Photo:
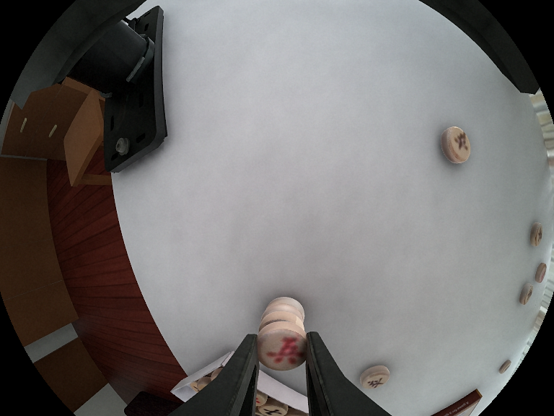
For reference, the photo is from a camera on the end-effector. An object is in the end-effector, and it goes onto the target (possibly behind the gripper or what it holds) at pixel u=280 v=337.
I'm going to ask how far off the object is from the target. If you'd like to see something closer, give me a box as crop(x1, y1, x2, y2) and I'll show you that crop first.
crop(240, 280, 350, 390)
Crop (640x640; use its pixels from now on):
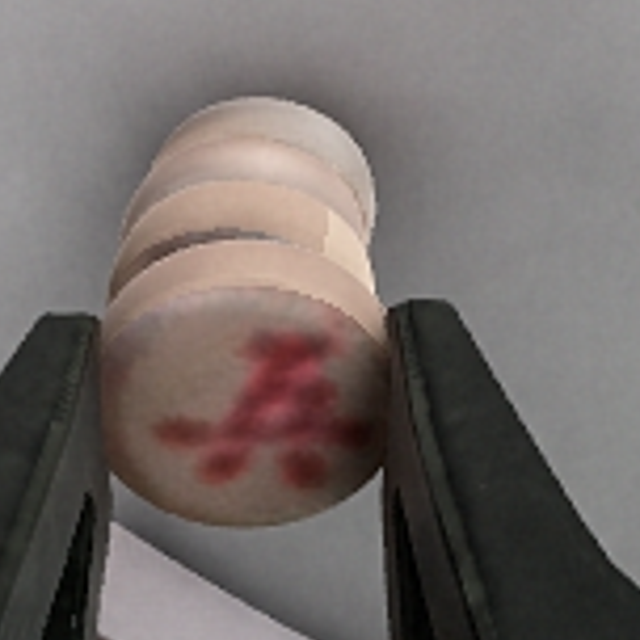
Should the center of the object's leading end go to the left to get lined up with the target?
yes
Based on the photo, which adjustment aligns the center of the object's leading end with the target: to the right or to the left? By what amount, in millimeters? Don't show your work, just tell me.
1.5 mm left
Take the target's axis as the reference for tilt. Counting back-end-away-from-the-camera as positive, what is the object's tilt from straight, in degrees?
-12 degrees
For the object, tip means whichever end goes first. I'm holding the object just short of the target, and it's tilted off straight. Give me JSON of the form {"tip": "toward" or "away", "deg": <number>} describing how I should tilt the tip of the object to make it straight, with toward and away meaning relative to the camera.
{"tip": "toward", "deg": 12}
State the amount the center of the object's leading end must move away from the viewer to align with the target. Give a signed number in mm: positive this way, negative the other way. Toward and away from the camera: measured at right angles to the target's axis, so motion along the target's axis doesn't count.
5.9
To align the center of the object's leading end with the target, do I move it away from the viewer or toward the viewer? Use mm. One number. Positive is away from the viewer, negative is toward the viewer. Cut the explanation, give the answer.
5.9
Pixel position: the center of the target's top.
(234, 331)
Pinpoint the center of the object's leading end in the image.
(246, 360)
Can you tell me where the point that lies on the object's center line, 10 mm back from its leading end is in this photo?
(244, 418)
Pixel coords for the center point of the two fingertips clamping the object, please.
(246, 350)
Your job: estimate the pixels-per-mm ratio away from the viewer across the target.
7.4
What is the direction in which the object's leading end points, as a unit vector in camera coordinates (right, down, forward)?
[0.04, 0.14, 0.99]
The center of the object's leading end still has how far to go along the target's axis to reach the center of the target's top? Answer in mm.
10.6 mm
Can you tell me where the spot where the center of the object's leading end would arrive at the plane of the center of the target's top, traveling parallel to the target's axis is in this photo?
(259, 290)
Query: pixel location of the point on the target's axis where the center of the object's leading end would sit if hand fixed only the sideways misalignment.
(220, 401)
